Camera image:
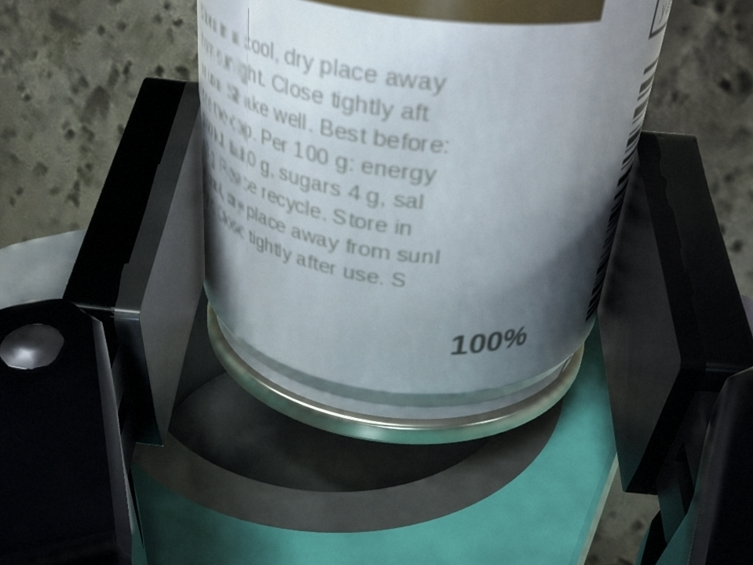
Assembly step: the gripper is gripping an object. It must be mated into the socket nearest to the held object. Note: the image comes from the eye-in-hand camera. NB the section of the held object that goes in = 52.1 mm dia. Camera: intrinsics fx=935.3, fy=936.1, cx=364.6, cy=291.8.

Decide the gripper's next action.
Swing the object's tail end 4 degrees toward the viewer, pivoting on its leading end. Shift the object 9 mm to the left and 1 mm away from the viewer. Then guide it straight in.
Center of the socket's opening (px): (331, 348)
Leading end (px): (394, 323)
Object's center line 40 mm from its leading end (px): (426, 35)
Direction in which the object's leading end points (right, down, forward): [-0.07, 0.85, 0.52]
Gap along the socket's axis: 6 mm
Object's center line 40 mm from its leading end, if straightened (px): (424, 43)
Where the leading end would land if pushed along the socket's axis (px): (391, 358)
